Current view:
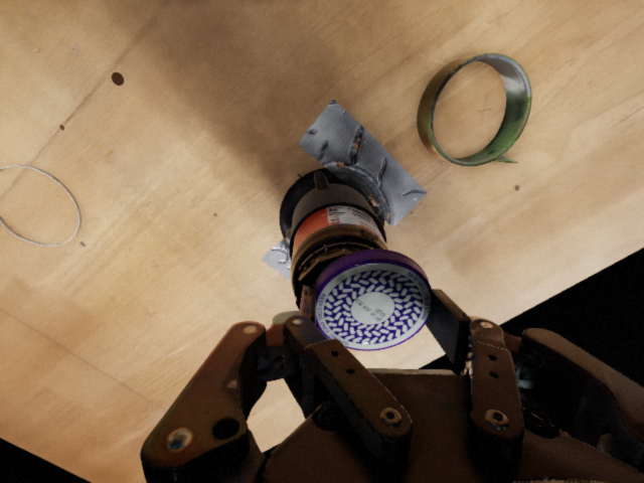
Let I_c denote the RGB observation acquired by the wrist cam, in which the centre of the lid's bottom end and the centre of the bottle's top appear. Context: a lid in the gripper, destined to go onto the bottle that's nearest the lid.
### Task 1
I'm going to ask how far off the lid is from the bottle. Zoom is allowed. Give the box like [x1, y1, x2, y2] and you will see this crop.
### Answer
[270, 130, 530, 390]
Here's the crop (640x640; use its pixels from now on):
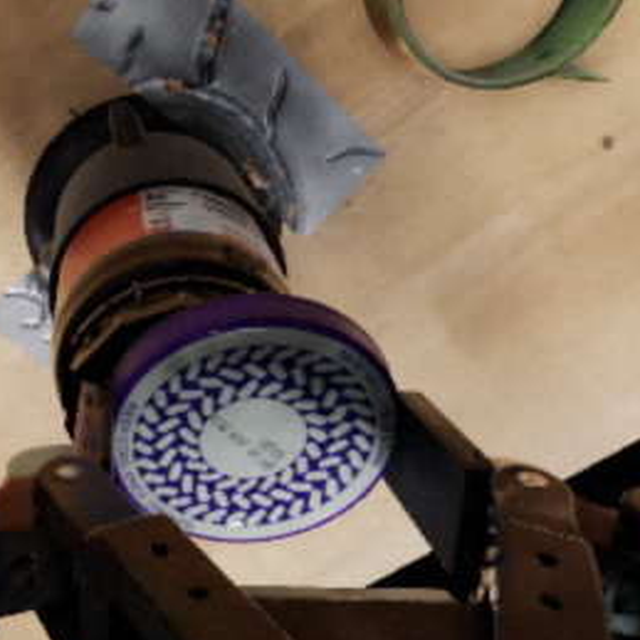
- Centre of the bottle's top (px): (189, 417)
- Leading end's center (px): (246, 414)
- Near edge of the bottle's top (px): (162, 308)
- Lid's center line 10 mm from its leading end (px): (254, 444)
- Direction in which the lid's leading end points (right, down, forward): [-0.01, -0.49, 0.87]
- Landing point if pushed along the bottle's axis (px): (243, 403)

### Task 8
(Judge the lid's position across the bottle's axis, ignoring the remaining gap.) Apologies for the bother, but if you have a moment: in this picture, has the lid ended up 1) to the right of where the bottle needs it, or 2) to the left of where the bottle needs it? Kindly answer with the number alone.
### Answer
1

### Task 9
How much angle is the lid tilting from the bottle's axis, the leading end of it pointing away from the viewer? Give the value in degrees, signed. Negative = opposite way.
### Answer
-5

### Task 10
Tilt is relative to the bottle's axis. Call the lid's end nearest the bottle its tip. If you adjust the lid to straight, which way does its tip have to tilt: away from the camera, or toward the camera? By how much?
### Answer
Away from the camera, 5 degrees

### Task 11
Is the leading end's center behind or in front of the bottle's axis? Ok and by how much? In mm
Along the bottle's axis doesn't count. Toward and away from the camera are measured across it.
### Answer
0.8 mm in front

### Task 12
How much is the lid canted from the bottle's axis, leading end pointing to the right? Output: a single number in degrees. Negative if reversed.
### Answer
1
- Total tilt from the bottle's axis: 5°
